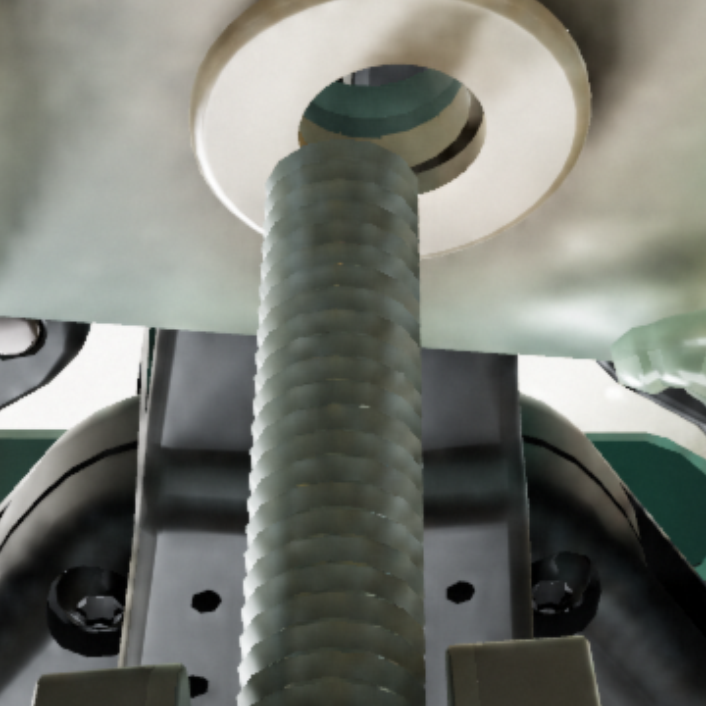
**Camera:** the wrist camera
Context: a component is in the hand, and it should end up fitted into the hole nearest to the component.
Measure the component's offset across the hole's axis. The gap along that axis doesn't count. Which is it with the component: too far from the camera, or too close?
Too far from the camera, 2.4 mm.

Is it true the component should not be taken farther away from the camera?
Yes

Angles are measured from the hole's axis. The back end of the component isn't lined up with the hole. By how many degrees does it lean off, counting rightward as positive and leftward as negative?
-3°

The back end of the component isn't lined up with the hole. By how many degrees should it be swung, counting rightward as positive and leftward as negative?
+3°

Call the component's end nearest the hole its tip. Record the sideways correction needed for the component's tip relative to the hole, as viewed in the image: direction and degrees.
Left, 3°

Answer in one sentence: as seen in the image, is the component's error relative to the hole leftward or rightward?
Its error is leftward.

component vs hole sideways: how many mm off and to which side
3.1 mm, left

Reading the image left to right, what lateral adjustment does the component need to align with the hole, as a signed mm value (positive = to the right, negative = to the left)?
+3.1 mm
